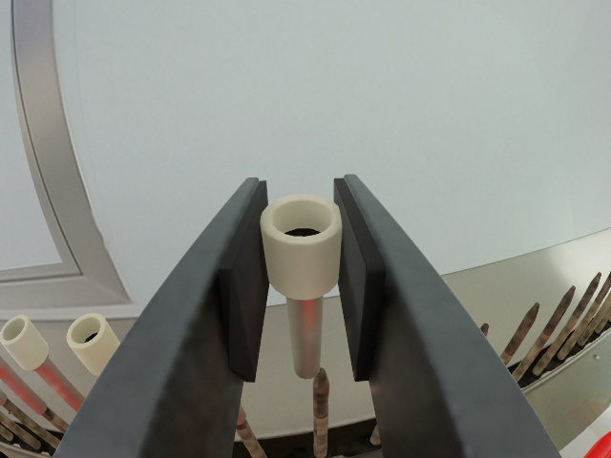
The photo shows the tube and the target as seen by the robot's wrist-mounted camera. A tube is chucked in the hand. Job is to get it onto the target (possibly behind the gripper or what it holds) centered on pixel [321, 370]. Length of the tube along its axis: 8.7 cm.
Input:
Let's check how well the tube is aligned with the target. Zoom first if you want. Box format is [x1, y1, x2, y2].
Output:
[250, 320, 350, 420]
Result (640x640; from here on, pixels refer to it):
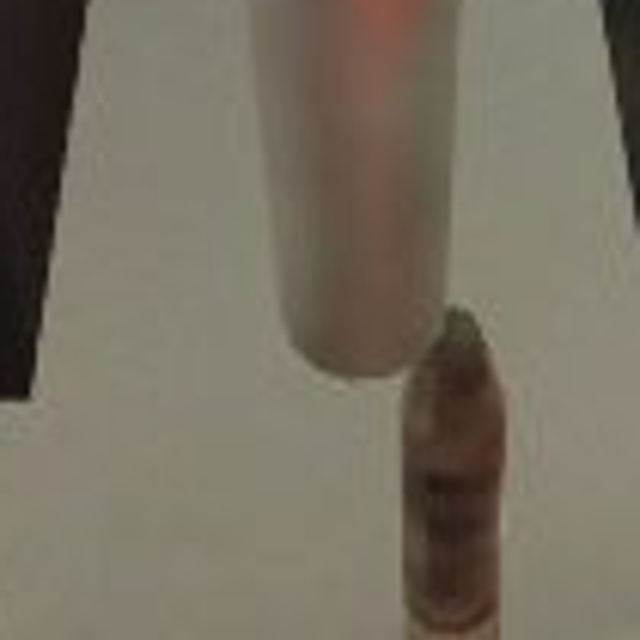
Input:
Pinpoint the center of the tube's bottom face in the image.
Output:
[363, 307]
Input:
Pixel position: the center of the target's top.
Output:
[452, 327]
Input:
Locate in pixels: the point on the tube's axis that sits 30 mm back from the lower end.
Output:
[356, 98]
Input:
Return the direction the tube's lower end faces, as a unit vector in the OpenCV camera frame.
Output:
[0.02, 0.78, 0.62]
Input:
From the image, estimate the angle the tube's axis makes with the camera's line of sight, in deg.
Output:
25°
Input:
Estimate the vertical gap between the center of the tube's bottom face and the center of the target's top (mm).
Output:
9.7 mm
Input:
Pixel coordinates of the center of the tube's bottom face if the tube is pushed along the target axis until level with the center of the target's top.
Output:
[367, 373]
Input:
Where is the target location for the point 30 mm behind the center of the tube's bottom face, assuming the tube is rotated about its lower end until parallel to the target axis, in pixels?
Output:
[347, 46]
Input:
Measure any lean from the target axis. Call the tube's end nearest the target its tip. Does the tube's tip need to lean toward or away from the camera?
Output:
It needs to lean toward the camera.
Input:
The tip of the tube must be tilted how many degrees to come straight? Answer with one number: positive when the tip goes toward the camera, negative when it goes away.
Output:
+8°
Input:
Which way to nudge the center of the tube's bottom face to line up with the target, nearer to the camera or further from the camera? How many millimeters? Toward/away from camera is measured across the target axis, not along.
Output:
Further, 4.0 mm
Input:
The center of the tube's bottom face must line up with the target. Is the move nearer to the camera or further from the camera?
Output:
Further
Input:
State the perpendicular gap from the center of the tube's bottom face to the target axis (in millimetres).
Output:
7.8 mm
